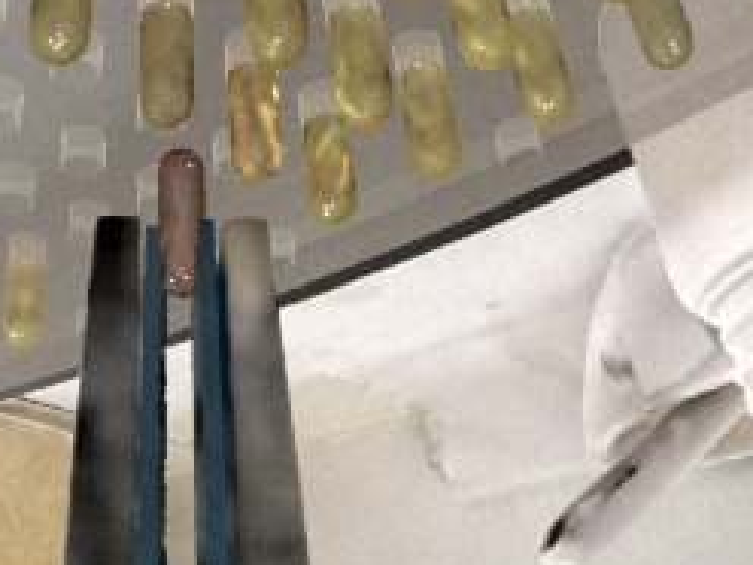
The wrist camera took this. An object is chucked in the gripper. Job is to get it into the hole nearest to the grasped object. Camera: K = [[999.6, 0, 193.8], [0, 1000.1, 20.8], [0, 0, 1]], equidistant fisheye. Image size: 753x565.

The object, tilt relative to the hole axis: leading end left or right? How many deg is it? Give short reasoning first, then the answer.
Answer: Leading end at (181, 147)
10 mm back along its center line: (181, 224)
If it were straight, that would be at (182, 215)
The difference has a component of 0.5 px left
At about 7.96 px/mm, that's 0.5 / 7.96 = 0.1 mm
Its rear end leans asin(0.1 / 10) = 1° that way, so its leading end points right
Final answer: right, 1°
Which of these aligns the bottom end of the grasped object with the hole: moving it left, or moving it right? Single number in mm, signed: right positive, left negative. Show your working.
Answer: Leading end at (181, 147), hole at (161, 125)
Gap along the axis ≈ 3.5 mm
Pushed straight in, it lands at (181, 125)
Its miss has a component of 19.5 px right
Scale that way ≈ 7.6 px/mm
Offset = 19.5 / 7.6 = 2.6 mm
Final answer: -2.6
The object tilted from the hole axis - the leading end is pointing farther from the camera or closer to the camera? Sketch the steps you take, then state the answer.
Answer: If it were straight, the object would be seen about 57° from end-on
It's seen about 79° from end-on
Its rear end leans 79 - 57 = 22° farther from the camera, so its leading end points closer to the camera
Final answer: closer
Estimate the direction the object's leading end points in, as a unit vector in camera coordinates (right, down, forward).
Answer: [-0.01, -0.95, 0.32]
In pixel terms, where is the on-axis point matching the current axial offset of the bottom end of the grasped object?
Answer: (161, 148)
